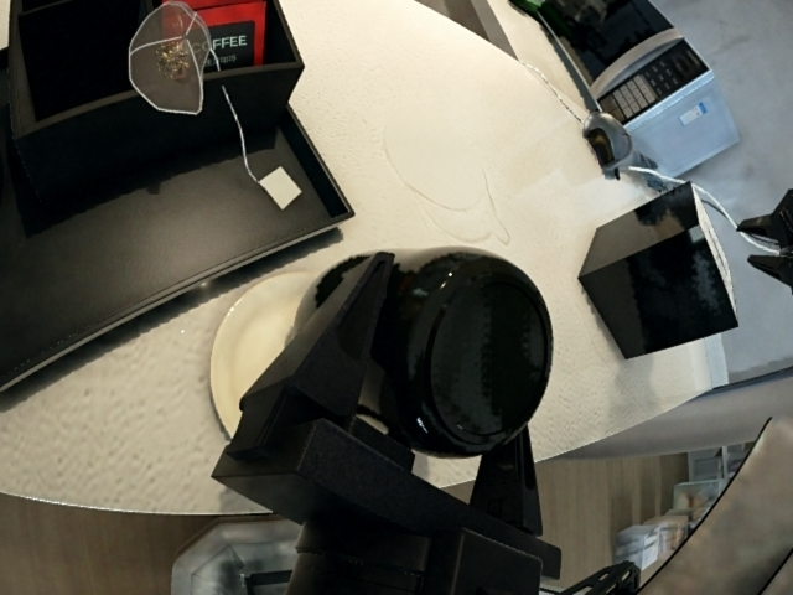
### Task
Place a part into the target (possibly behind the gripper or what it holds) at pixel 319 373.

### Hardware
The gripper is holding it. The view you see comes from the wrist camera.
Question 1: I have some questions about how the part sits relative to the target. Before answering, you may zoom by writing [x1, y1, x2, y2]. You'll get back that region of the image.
[150, 140, 600, 590]
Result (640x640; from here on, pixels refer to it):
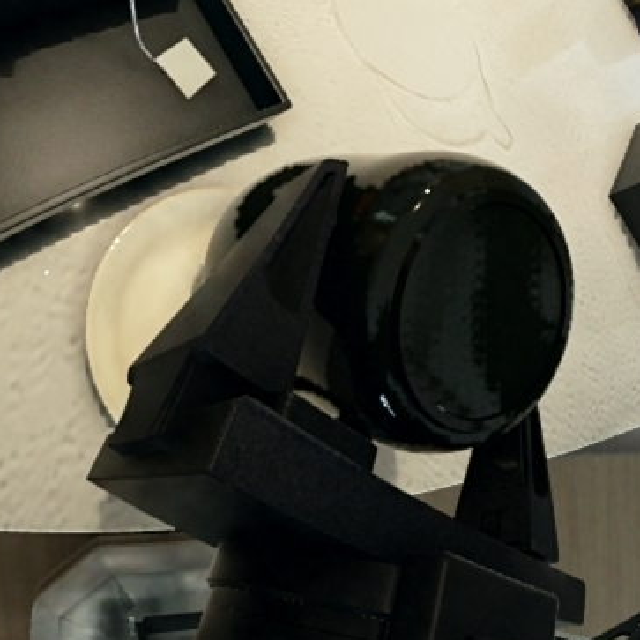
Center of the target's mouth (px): (240, 331)
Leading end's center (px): (318, 279)
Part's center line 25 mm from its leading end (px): (351, 286)
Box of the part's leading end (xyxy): [202, 161, 413, 394]
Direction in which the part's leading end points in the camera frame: [-0.50, 0.00, 0.87]
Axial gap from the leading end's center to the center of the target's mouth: 17.9 mm
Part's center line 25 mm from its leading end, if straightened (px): (352, 263)
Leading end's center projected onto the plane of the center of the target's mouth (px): (297, 289)

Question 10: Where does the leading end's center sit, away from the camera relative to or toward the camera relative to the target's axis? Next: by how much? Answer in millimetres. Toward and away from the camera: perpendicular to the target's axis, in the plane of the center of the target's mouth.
29.5 mm away

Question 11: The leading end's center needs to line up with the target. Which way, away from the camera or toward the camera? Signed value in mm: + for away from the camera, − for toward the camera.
-29.5

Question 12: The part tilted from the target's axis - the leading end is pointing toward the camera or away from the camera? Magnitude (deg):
8° away

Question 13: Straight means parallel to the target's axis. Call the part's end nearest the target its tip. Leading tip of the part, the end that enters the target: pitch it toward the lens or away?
Toward the lens

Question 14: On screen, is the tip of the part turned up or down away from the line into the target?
up

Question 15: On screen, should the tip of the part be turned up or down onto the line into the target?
down
